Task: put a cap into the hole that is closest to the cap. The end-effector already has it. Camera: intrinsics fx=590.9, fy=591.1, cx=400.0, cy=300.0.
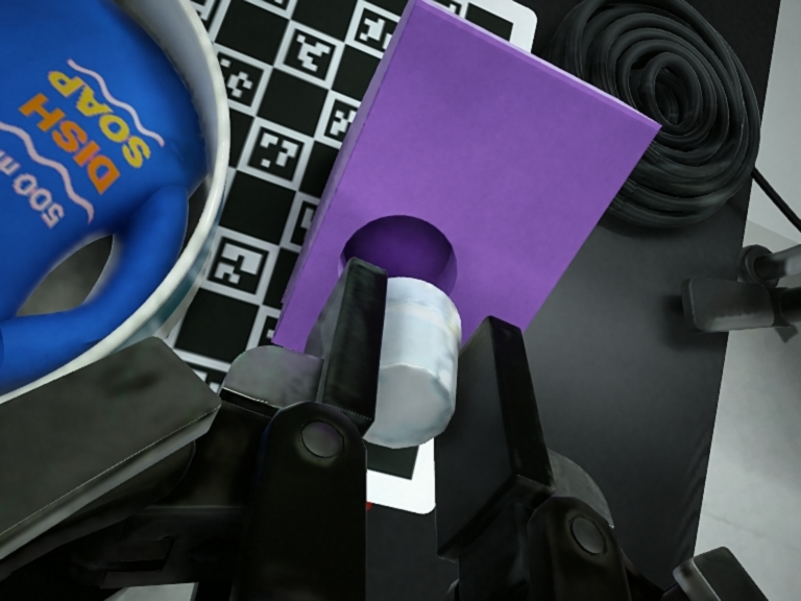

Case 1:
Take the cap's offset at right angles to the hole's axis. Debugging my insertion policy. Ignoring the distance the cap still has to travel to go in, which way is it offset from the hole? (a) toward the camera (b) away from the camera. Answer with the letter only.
b
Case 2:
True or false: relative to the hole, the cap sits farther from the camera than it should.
True
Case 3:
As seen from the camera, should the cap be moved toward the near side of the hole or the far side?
near
